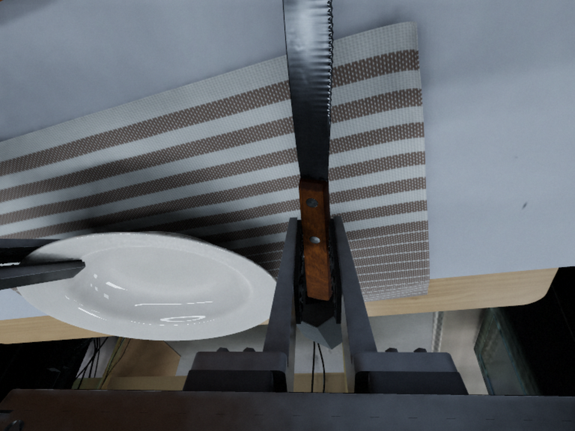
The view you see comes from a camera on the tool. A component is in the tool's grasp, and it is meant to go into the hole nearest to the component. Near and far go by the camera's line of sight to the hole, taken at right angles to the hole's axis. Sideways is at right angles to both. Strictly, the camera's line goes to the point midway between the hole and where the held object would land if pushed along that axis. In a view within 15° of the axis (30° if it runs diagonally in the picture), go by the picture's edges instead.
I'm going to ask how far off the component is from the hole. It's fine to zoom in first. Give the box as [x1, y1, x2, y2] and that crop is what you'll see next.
[260, 230, 360, 330]
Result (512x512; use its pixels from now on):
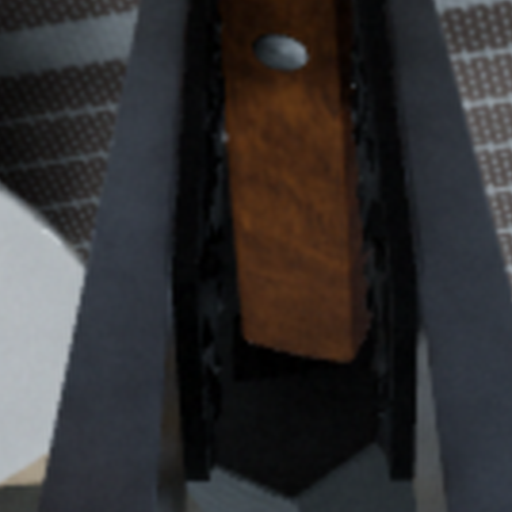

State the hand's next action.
Swing the component's tail end 13.9 degrees left and 7.2 degrees away from the camera, pivoting on its leading end. Turn it 12.0 degrees counterclockwise, as seen from its tail end. Move the component 2.8 mm left and 3.4 mm away from the camera. Then push it straight in.

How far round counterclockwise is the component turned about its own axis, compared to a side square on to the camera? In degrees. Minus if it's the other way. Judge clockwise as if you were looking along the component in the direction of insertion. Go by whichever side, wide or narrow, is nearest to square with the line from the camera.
-14.2

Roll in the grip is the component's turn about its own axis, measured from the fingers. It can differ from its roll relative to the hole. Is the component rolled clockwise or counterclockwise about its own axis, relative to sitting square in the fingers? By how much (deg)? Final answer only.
clockwise, 13.2 degrees

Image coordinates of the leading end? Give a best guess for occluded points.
x=309, y=327

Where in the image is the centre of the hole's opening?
x=292, y=339

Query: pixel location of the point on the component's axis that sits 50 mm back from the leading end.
x=296, y=82

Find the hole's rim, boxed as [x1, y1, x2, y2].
[232, 297, 352, 382]

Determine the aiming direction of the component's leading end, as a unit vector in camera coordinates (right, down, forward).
[0.10, 0.70, 0.71]

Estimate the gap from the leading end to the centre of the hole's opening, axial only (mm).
5.0 mm

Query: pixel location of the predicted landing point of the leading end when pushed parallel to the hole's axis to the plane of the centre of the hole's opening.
x=321, y=347

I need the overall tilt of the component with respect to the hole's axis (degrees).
15.6 degrees
